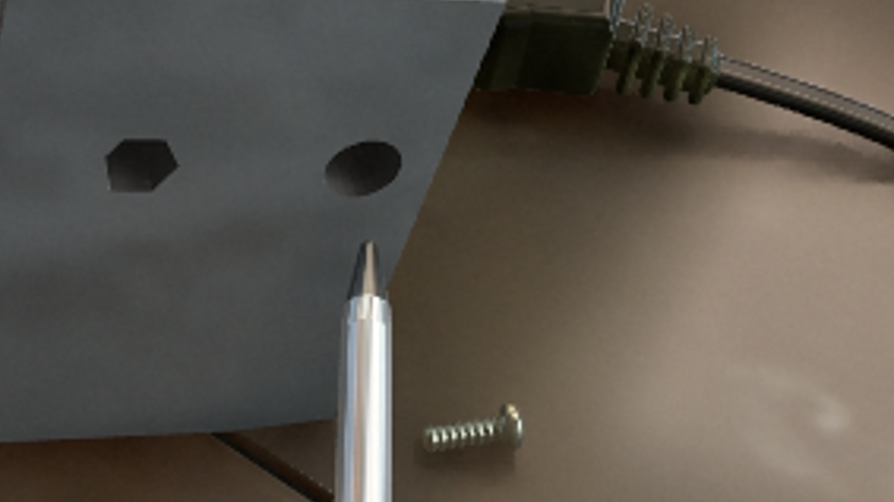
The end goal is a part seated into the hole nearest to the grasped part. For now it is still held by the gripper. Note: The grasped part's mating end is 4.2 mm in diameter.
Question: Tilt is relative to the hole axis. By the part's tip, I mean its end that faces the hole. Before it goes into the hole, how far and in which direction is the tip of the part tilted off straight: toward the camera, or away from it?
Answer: 4° away from the camera
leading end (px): (368, 245)
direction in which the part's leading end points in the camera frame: [0.02, -0.63, 0.78]
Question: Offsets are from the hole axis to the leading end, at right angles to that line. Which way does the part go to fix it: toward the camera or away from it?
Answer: Toward the camera, 4.8 mm.
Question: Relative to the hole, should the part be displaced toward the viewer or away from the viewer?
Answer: Toward the viewer
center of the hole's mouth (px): (363, 169)
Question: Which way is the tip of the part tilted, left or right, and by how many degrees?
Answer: Right, 15 degrees
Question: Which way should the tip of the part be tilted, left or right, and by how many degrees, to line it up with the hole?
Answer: Left, 15 degrees
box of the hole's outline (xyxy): [324, 140, 401, 197]
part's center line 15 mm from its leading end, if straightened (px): (415, 388)
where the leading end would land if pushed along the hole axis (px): (356, 209)
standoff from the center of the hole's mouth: 0.0042 m
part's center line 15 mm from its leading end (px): (365, 392)
